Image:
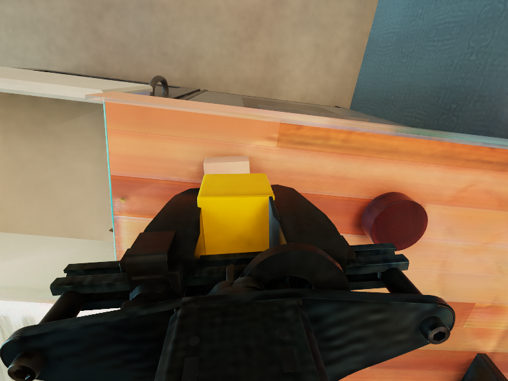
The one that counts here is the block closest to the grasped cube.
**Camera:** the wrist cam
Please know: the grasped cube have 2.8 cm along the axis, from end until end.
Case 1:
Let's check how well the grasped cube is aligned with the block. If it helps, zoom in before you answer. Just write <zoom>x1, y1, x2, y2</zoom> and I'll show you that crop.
<zoom>160, 90, 330, 260</zoom>
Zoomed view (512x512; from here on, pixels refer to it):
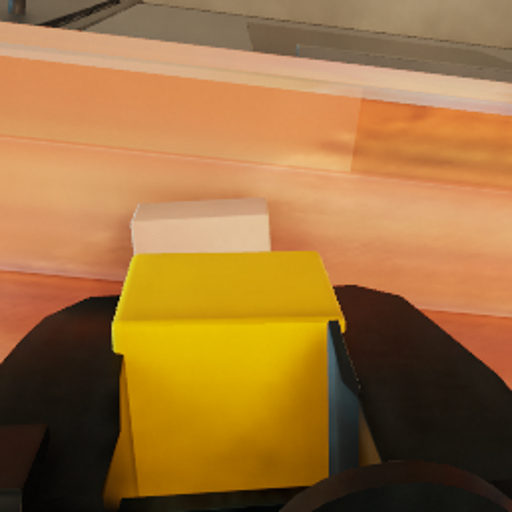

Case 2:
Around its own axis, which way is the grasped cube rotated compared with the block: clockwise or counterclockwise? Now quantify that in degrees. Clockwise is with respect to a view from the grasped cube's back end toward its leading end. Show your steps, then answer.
Across its leading end, its midline runs from x=137, y=338 to x=317, y=334
Matched to the block, that would run from x=137, y=342 to x=317, y=330
So it's rolled about 3° clockwise
Final answer: 3° clockwise

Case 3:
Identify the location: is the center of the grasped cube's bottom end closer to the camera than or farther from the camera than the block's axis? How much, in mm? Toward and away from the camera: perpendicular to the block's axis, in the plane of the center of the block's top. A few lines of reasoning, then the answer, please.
Leading end at x=228, y=336, block at x=204, y=282
Gap along the axis ≈ 45.4 mm
Pushed straight on, it lands at x=229, y=244
Its miss has a component of 39.3 px closer to the camera
Scale that way ≈ 4.51 px/mm
Offset = 39.3 / 4.51 = 8.7 mm
Final answer: 8.7 mm closer

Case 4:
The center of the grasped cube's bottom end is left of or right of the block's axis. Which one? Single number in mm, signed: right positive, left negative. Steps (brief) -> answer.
Leading end at x=228, y=336, block at x=204, y=282
Gap along the axis ≈ 45.4 mm
Pushed straight on, it lands at x=229, y=244
Its miss has a component of 22.5 px right
Scale that way ≈ 4.81 px/mm
Offset = 22.5 / 4.81 = 4.7 mm
Final answer: 4.7

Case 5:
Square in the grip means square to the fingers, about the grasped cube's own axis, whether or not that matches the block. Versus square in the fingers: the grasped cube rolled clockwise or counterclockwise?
clockwise
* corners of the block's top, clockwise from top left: x=129, y=221, x=269, y=213, x=275, y=340, x=143, y=348
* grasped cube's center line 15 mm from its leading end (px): x=229, y=378
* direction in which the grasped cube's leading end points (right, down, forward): [-0.07, -0.36, 0.93]
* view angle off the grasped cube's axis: 23°
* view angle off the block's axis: 21°
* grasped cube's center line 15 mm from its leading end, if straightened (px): x=227, y=380
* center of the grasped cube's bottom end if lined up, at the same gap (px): x=196, y=384
